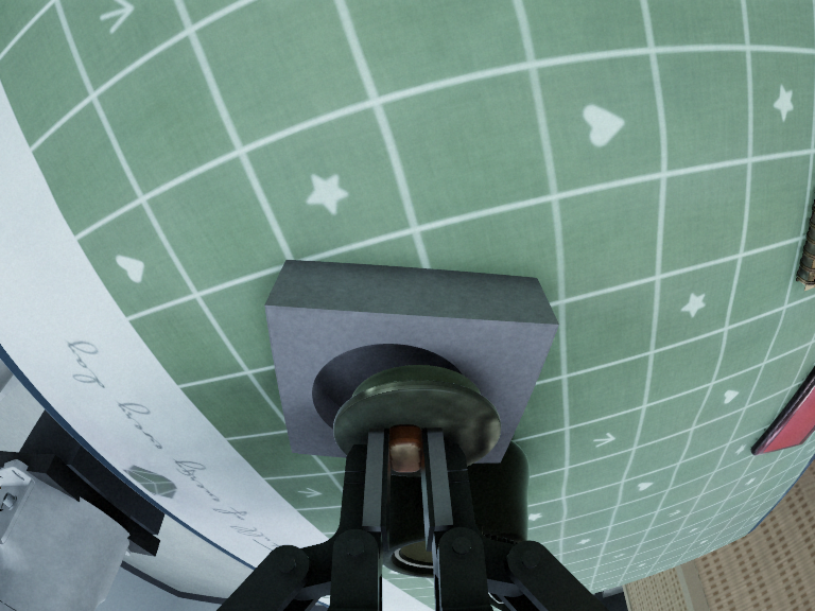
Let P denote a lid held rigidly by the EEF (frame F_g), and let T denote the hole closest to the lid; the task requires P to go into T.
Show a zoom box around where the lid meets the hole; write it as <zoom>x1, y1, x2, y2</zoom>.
<zoom>240, 160, 590, 510</zoom>
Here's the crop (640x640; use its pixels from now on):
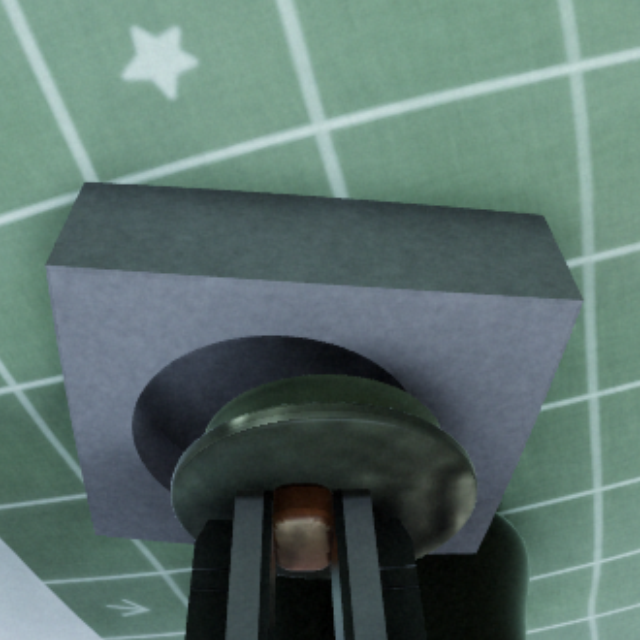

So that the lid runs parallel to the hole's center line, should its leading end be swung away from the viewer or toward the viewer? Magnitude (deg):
4° away

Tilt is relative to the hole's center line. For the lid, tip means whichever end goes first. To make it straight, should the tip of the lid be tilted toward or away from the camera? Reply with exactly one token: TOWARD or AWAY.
AWAY

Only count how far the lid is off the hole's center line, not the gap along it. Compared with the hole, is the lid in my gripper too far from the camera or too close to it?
It's too close to the camera.

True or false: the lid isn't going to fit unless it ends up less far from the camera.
False

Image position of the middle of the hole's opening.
[275, 443]

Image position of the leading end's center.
[323, 453]

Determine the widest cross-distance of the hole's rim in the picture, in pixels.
289

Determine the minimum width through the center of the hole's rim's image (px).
189

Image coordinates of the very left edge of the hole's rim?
[133, 440]

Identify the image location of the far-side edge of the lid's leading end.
[320, 515]

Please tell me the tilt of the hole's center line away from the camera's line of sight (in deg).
50

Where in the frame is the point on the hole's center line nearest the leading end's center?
[275, 456]

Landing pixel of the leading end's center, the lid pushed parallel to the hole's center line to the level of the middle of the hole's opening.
[322, 440]
